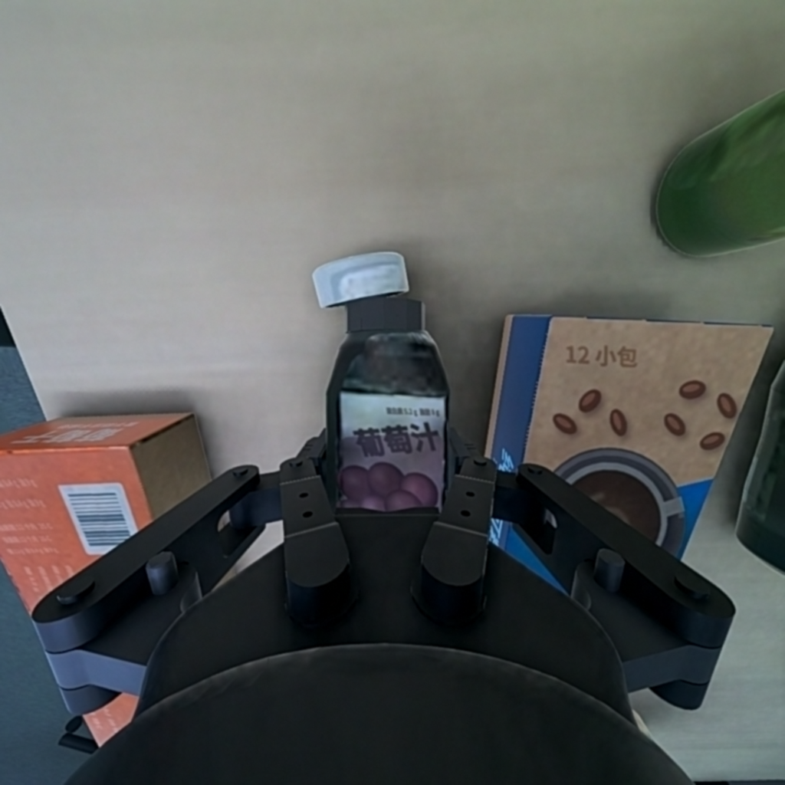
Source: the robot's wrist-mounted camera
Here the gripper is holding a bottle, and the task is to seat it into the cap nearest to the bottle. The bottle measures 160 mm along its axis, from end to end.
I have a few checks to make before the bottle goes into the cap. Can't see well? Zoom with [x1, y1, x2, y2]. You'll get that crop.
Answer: [160, 160, 550, 550]
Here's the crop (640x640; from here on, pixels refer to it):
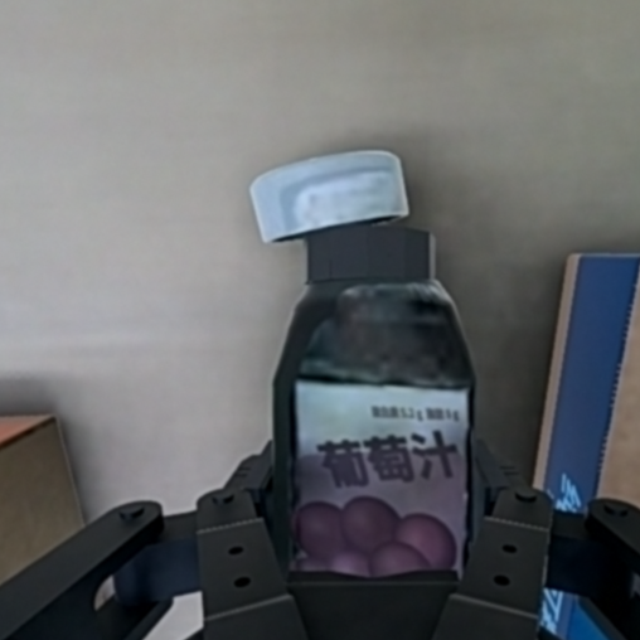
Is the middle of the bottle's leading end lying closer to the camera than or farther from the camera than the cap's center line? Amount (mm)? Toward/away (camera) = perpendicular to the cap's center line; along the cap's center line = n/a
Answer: Unclear from this view: somewhere between 14.0 mm closer and 7.0 mm farther. I'd look again from closer, or from another side.
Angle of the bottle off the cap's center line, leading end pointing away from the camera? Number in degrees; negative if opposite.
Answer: 8
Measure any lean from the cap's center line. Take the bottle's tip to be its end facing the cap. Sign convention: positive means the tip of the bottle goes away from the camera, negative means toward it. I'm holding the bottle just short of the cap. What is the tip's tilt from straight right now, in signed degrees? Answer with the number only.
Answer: 8
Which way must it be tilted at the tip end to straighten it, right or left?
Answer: left
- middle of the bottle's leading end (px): (369, 238)
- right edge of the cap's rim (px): (401, 216)
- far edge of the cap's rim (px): (339, 232)
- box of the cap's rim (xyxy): [270, 215, 400, 241]
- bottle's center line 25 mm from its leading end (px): (370, 327)
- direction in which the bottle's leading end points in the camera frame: [-0.01, -0.99, -0.12]
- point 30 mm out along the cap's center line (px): (356, 328)
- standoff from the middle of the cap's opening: 4.5 mm
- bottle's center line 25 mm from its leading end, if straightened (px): (385, 324)
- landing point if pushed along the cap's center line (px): (366, 221)
